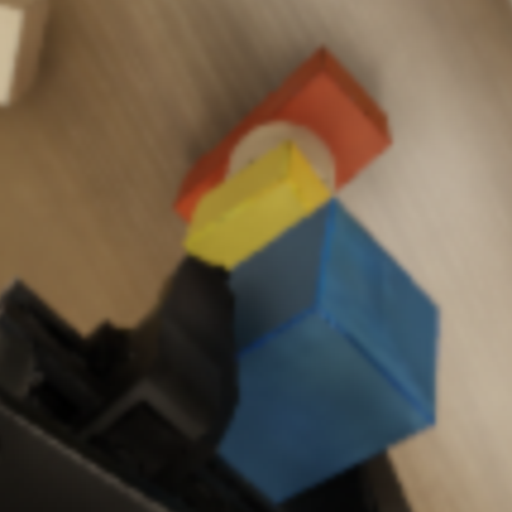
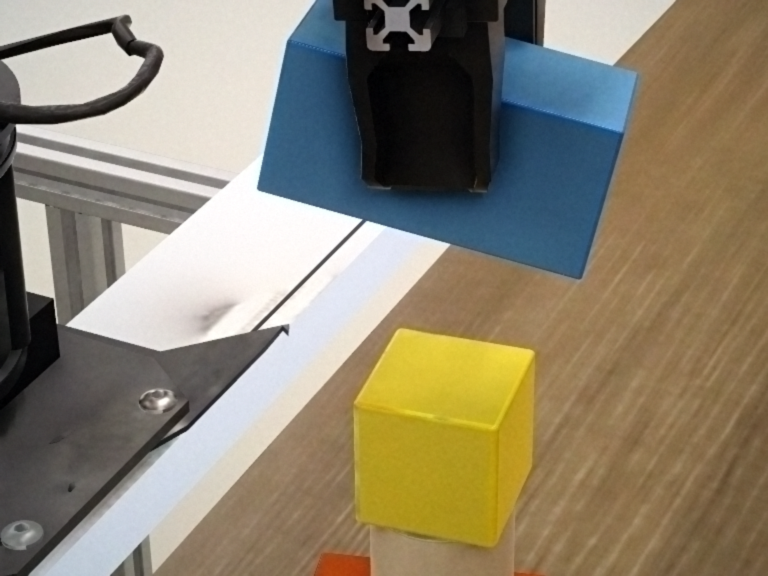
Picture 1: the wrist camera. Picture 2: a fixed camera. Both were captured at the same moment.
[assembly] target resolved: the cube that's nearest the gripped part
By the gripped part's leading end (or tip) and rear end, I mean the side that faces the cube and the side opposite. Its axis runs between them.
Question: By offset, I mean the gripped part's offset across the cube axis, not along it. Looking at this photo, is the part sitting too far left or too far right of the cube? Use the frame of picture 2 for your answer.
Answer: It's sitting too far left.

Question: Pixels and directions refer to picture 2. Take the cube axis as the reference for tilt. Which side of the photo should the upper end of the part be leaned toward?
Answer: The left.

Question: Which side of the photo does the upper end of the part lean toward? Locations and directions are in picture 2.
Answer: The right.

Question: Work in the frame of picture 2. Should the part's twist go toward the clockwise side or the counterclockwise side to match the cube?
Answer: clockwise

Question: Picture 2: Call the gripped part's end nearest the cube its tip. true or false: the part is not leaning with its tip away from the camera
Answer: true
